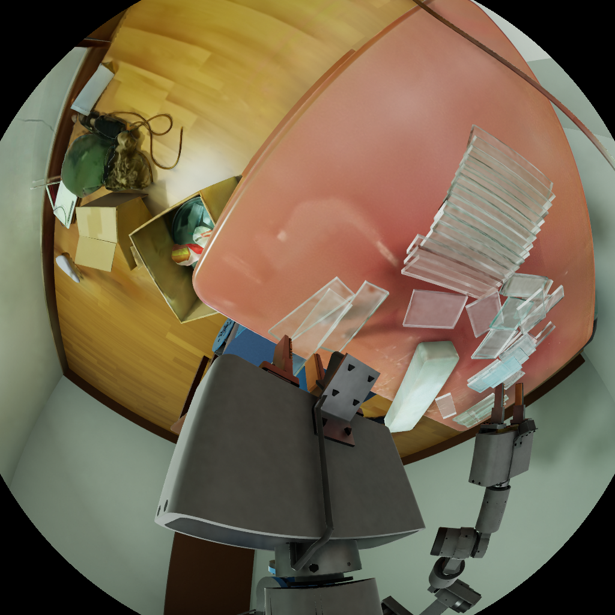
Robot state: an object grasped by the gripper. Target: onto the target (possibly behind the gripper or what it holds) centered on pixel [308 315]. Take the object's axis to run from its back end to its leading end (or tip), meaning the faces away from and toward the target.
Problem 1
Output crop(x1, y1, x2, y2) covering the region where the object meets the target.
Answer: crop(240, 250, 380, 390)
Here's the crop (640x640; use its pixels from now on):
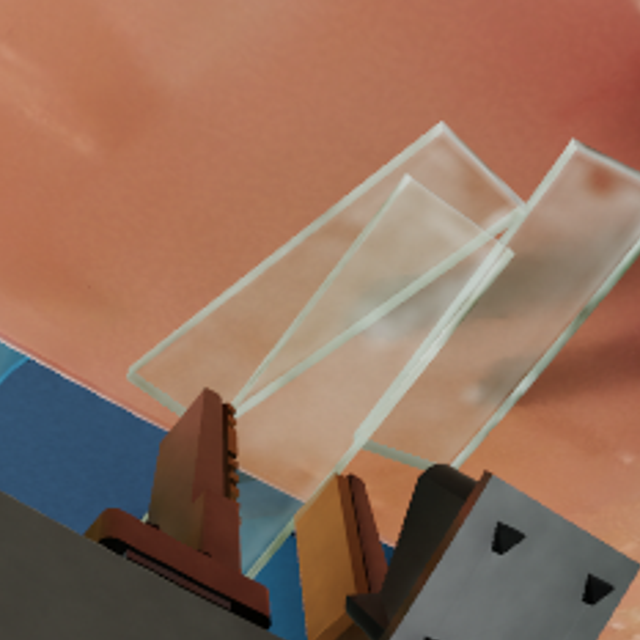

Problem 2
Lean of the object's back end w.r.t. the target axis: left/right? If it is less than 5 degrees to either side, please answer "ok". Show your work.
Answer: Leading end at (312, 399)
10 mm back along its center line: (321, 423)
If it were straight, that would be at (310, 437)
The difference has a component of 9.8 px right
At about 5.32 px/mm, that's 9.8 / 5.32 = 1.8 mm
Its back end leans asin(1.8 / 10) = 10° that way, so its leading end points left
Final answer: Right

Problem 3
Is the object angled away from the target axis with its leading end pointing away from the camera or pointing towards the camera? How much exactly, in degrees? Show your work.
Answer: Leading end at (312, 399)
10 mm back along its center line: (321, 423)
If it were straight, that would be at (310, 437)
The difference has a component of 11.6 px towards the camera
At about 3.65 px/mm, that's 11.6 / 3.65 = 3.2 mm
Its back end leans asin(3.2 / 10) = 19° that way, so its leading end points away from the camera
Final answer: Away, 19 degrees

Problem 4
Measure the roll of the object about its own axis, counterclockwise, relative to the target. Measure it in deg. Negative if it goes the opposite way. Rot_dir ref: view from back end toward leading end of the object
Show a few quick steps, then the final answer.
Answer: Across its leading end, its midline runs from (179, 567) to (459, 210)
Matched to the target, that would run from (157, 554) to (479, 228)
So it's rolled about 7° counterclockwise
Final answer: +7

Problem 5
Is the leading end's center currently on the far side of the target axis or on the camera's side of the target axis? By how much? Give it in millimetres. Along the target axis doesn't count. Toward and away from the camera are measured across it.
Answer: Far side, 7.9 mm

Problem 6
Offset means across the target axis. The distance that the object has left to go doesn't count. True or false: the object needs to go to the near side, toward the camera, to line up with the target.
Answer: True

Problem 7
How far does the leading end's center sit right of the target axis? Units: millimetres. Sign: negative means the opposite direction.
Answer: +0.8

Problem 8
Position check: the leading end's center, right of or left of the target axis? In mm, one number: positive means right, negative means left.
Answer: +0.8
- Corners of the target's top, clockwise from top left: (124, 378), (443, 129), (529, 213), (210, 438)
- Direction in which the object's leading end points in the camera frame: [-0.16, -0.33, 0.93]
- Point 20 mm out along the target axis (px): (309, 369)
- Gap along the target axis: 20.2 mm
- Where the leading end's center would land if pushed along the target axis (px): (315, 331)
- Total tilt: 22 degrees
